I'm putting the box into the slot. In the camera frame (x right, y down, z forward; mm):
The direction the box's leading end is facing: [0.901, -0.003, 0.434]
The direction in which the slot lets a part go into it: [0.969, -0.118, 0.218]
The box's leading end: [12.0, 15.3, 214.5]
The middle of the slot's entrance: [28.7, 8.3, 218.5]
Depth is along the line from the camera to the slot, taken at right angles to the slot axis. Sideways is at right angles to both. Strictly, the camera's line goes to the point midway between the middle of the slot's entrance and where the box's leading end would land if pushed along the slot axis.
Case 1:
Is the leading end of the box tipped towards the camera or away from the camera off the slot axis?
away

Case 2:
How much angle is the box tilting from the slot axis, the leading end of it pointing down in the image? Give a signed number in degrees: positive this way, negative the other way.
5.2

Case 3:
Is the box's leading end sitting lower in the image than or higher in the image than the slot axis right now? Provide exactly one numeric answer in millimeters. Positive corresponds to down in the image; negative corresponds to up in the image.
5
